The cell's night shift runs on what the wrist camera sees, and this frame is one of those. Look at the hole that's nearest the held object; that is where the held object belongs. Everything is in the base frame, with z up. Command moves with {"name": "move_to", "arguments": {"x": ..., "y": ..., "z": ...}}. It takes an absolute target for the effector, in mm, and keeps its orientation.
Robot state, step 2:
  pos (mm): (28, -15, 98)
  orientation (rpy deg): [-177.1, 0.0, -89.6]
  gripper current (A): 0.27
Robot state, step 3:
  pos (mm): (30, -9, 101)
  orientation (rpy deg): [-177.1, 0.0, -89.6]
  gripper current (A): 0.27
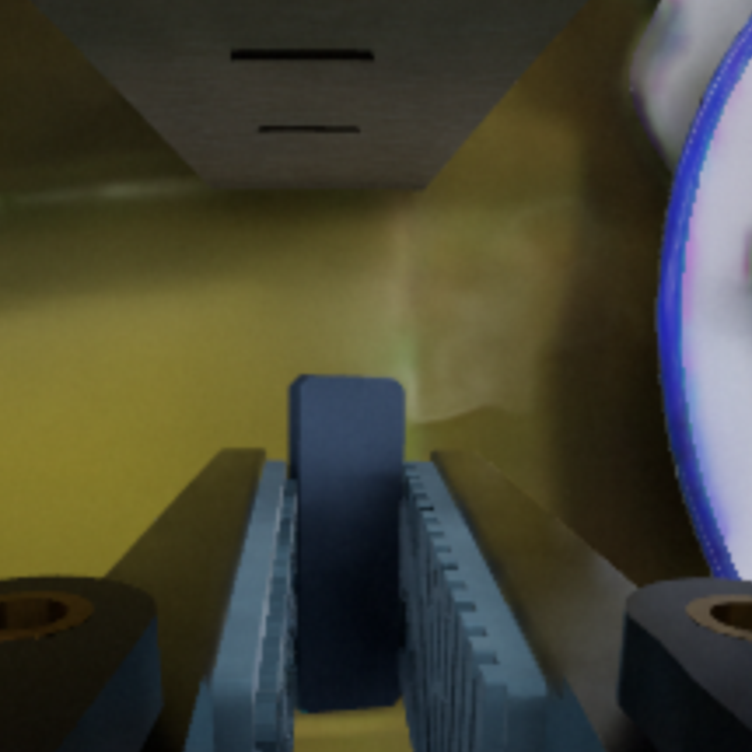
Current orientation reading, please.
[-177.1, 0.0, -89.6]
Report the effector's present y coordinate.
-9
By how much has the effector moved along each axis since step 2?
(2, 6, 3)
